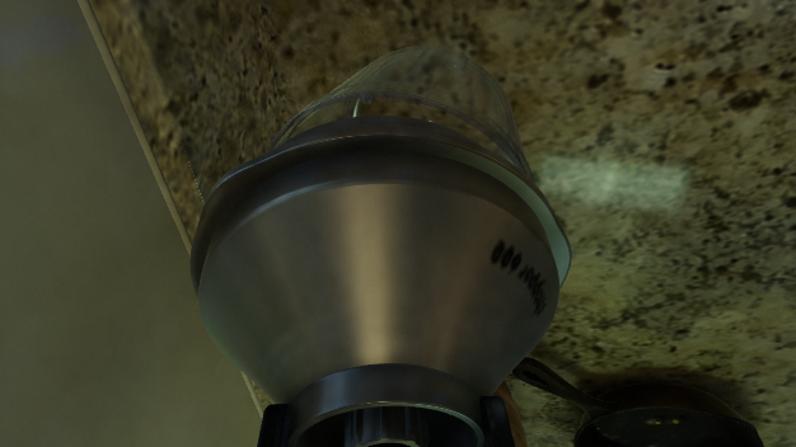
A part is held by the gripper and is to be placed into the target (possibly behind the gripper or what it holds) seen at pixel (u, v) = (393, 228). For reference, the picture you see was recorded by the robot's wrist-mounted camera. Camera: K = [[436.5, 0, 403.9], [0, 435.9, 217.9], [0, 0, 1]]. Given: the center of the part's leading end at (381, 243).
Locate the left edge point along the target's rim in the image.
(263, 182)
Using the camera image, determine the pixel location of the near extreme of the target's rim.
(437, 108)
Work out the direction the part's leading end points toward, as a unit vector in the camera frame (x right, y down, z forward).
[-0.06, -0.64, 0.76]
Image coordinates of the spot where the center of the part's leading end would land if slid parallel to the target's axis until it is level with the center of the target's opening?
(392, 215)
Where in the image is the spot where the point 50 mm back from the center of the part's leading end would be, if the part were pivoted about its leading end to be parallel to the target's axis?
(346, 339)
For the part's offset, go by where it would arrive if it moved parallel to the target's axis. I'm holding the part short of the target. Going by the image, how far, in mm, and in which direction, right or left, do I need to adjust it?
2.7 mm, right
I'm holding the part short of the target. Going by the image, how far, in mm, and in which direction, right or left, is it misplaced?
2.7 mm, left
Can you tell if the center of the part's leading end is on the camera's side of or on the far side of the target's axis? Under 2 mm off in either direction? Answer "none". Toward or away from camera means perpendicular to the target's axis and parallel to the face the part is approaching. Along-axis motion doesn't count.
Camera's side
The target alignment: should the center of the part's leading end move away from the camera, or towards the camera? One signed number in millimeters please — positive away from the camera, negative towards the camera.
7.5
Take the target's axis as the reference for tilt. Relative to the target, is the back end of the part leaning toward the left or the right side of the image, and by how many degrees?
Toward the right side, 14.6 degrees
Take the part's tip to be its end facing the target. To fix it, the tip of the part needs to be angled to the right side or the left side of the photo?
It needs to be angled to the right side.
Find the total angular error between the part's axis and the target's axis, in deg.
14.9 deg
